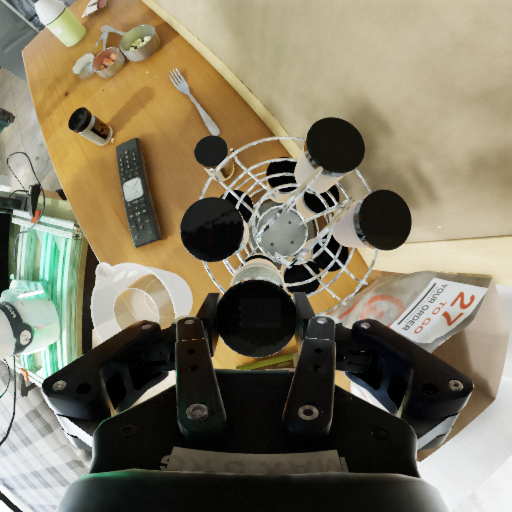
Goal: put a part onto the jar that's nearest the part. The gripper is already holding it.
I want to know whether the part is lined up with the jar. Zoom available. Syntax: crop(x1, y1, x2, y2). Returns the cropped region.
crop(170, 200, 330, 360)
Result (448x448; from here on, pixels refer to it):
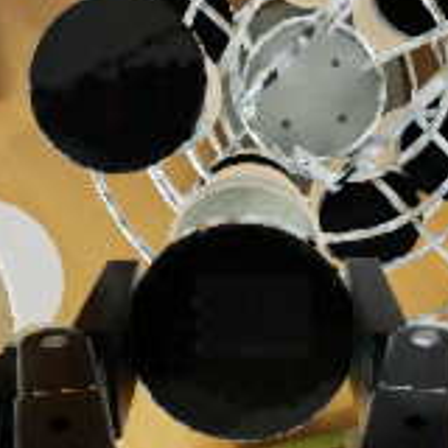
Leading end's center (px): (243, 320)
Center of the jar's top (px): (244, 255)
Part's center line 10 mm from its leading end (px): (241, 334)
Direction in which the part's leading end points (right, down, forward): [0.04, -0.04, 1.00]
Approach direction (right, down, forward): [0.03, -0.04, 1.00]
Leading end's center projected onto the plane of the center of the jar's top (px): (247, 279)
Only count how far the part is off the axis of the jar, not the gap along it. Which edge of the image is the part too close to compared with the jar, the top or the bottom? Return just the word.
bottom
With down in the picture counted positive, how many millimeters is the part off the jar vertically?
6.4 mm
